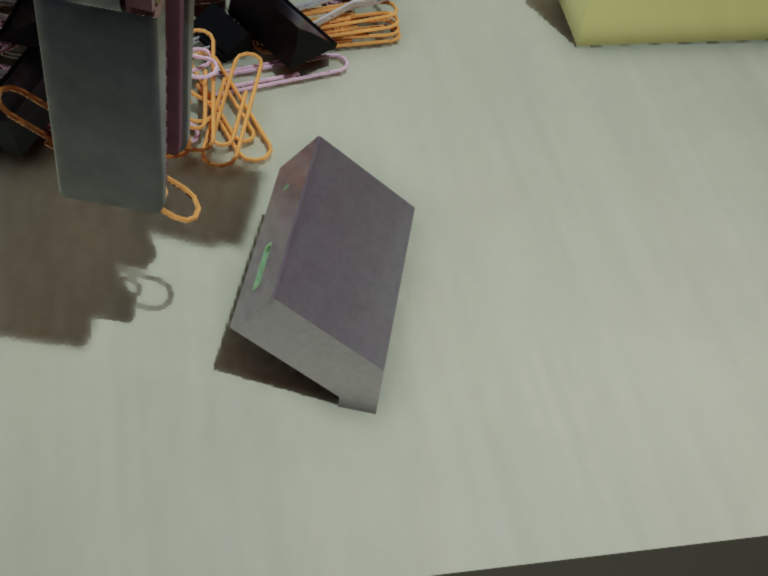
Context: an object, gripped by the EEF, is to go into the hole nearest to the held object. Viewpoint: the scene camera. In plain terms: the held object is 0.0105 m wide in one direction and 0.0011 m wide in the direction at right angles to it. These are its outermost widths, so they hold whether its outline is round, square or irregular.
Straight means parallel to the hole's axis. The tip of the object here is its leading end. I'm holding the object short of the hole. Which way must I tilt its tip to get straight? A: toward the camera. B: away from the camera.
B
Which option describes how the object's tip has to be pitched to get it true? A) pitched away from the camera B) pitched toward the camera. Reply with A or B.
A
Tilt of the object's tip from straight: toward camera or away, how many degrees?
Toward, 3.2°
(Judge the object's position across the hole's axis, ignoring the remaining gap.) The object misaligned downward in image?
No
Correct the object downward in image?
Yes
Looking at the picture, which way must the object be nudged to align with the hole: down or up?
Down
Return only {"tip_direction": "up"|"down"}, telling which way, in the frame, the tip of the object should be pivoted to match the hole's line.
{"tip_direction": "down"}
